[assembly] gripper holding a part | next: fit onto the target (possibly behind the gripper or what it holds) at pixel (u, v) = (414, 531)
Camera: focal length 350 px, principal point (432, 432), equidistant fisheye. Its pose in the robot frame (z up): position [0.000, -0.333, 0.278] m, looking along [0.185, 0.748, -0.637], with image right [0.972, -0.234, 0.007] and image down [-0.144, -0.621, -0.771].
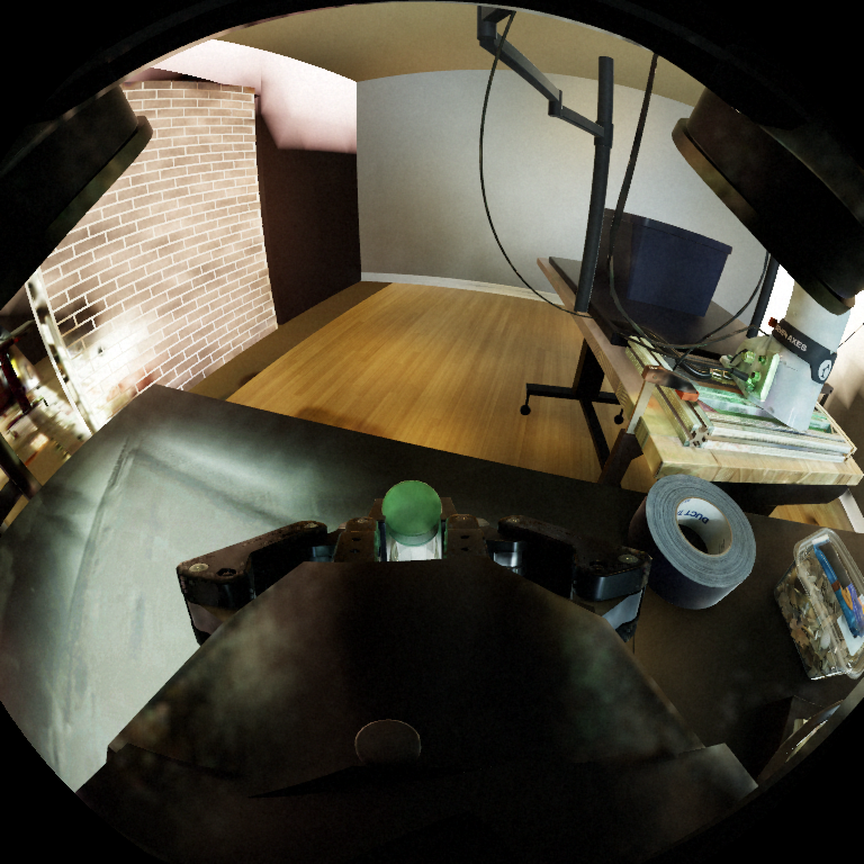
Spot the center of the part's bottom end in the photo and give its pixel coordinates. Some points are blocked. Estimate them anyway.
(413, 522)
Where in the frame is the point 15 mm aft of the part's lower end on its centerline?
(412, 512)
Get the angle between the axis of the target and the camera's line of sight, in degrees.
34.2°
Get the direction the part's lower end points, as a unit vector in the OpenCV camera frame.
[-0.02, 0.51, 0.86]
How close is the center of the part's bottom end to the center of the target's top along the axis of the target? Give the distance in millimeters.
5.5 mm
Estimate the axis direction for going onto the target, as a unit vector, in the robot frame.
[0.00, 0.00, -1.00]
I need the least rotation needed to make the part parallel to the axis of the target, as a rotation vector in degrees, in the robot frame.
[-19, 4, 0]
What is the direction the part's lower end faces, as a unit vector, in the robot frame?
[0.07, 0.33, -0.94]
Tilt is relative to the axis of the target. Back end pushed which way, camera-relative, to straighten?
Away from the camera.
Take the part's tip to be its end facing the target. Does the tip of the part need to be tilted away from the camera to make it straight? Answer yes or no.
no
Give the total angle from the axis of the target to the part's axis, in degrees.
19.6°
